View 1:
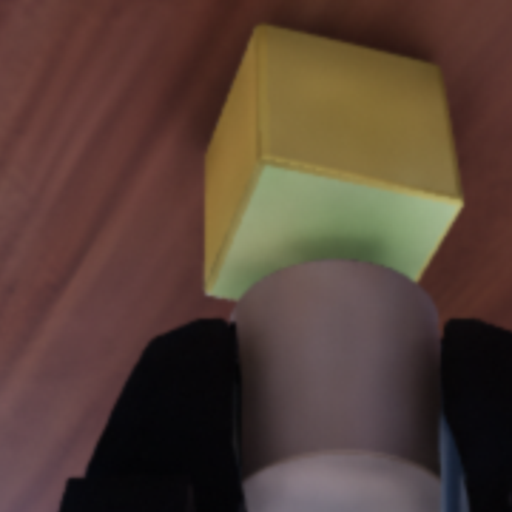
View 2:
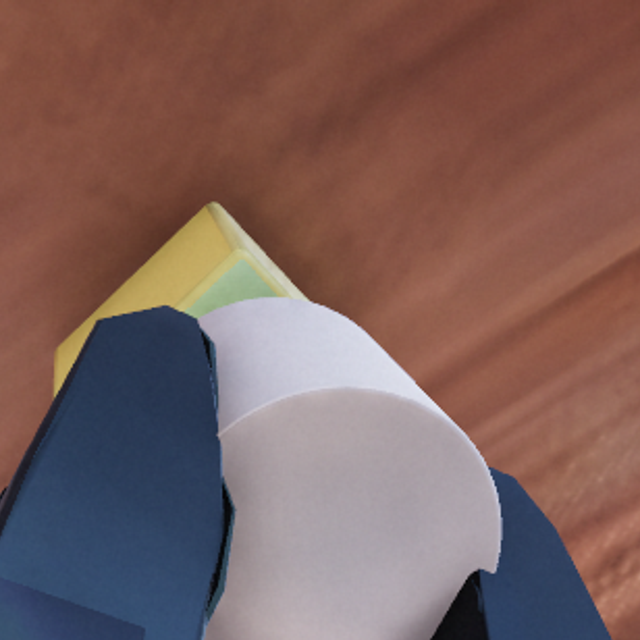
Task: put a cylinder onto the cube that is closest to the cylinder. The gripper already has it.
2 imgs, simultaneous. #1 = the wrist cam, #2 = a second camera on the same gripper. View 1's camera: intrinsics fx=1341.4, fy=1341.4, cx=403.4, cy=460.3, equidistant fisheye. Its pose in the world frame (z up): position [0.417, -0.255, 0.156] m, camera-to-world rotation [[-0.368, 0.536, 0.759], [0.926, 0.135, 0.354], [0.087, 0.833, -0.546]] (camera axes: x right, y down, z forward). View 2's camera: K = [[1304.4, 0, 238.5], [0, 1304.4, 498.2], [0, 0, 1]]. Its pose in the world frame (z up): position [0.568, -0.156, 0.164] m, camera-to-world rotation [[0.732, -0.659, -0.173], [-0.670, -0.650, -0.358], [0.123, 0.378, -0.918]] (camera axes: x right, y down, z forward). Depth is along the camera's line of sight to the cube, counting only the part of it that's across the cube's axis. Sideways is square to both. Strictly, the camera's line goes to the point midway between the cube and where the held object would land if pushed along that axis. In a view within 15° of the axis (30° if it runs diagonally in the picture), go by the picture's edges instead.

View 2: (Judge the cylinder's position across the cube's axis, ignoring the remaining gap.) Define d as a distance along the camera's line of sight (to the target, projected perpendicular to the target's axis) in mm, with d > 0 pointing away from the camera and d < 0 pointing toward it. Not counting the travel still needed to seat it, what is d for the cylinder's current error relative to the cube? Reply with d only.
-2
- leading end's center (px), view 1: (334, 325)
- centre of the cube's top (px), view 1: (330, 250)
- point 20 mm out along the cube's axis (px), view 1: (338, 362)
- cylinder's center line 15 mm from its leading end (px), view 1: (336, 415)
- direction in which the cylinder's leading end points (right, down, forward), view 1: [-0.05, -0.85, 0.53]
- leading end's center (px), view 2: (266, 434)
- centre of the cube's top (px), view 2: (236, 430)
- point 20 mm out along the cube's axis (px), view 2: (261, 498)
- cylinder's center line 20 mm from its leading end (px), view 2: (307, 508)
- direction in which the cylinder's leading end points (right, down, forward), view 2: [-0.16, -0.37, 0.91]
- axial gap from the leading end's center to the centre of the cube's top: 11 mm
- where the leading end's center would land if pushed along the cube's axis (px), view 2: (252, 402)
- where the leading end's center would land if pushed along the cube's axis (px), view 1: (329, 268)

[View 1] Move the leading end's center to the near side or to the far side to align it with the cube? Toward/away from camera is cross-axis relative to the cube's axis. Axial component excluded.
near side

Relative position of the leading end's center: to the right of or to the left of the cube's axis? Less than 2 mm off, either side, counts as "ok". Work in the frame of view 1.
ok
